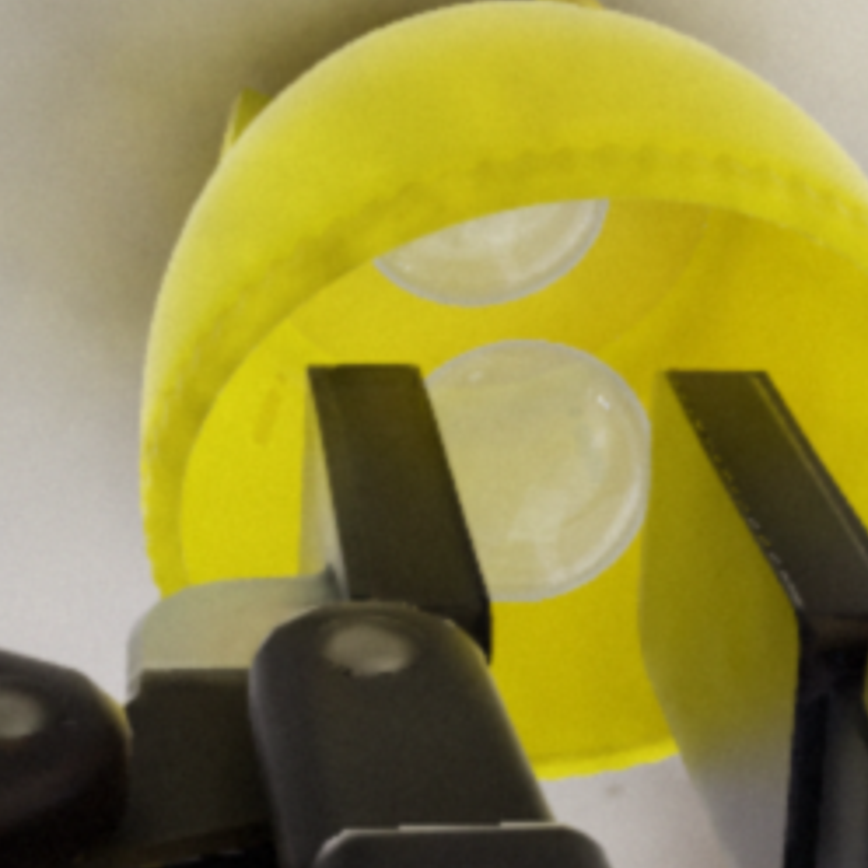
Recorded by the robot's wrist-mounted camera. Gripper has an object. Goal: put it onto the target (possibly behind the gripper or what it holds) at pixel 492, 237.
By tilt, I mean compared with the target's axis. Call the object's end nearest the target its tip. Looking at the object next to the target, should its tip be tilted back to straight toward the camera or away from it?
Its tip should be tilted back toward the camera.
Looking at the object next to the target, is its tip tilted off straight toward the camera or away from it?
Its tip is tilted off away from the camera.
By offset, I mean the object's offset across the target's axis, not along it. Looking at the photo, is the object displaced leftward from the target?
Yes
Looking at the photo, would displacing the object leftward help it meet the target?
No
